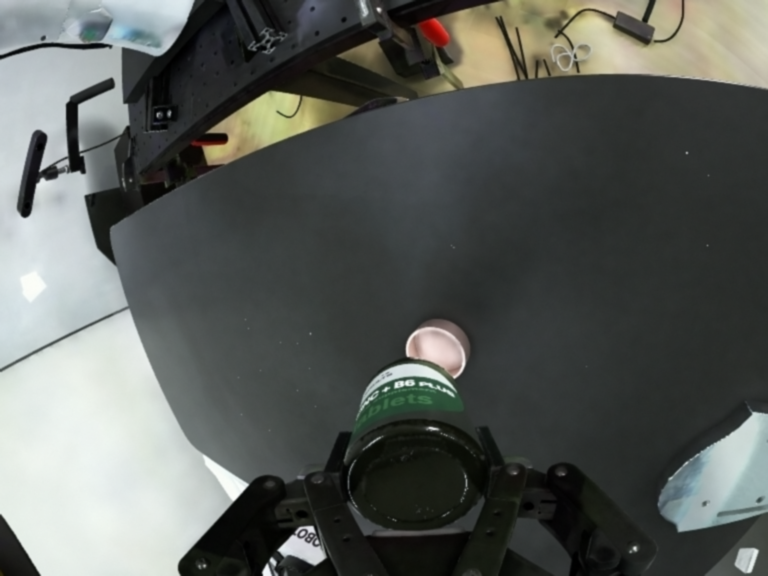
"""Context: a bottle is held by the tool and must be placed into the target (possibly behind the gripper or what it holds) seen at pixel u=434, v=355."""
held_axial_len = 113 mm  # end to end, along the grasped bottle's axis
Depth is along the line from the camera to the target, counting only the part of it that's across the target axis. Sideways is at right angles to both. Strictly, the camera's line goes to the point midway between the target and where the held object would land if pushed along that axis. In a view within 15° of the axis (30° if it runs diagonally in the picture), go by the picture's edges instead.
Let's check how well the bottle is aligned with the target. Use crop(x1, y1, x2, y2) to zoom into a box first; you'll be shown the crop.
crop(170, 256, 490, 576)
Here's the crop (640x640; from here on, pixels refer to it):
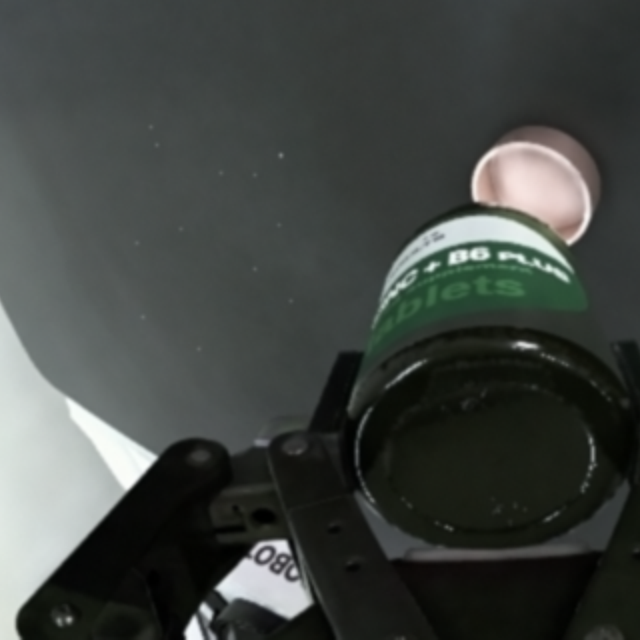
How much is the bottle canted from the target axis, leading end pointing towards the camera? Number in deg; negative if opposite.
-25
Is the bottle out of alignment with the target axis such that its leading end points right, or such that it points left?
left
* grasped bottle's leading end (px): (483, 263)
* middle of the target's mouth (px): (529, 199)
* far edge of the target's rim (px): (503, 236)
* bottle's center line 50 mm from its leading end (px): (485, 328)
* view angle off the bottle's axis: 23°
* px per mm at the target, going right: 2.4
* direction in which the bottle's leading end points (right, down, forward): [0.06, -0.10, 0.99]
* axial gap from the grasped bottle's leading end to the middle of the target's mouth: 47.3 mm
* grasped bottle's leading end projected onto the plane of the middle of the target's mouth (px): (528, 199)
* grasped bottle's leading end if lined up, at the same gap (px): (484, 263)
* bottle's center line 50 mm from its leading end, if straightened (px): (417, 351)
